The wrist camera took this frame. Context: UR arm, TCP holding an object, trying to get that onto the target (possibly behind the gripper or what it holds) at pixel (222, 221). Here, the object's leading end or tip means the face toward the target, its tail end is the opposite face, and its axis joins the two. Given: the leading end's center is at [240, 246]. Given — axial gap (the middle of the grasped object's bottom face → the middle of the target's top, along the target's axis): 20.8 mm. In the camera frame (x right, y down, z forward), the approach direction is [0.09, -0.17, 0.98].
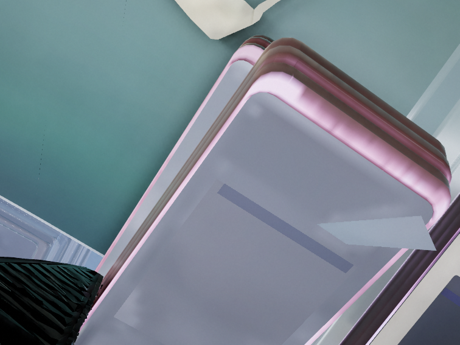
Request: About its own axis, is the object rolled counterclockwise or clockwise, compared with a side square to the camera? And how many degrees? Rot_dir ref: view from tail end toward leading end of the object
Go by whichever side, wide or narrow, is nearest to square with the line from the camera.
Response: 32° clockwise
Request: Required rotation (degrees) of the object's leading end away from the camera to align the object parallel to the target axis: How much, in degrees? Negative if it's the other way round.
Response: 14
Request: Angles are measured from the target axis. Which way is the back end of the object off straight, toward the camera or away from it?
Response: Away from the camera, by 14°.
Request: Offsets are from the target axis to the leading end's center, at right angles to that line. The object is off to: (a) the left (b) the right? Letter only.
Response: b
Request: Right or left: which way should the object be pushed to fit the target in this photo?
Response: It should be pushed to the left.
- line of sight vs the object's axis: 33°
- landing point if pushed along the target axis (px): [244, 225]
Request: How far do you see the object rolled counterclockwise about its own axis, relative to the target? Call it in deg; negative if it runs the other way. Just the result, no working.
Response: 0
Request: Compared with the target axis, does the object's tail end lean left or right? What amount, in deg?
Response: 5° right
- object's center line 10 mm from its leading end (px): [239, 268]
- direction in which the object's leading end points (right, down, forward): [0.06, -0.41, 0.91]
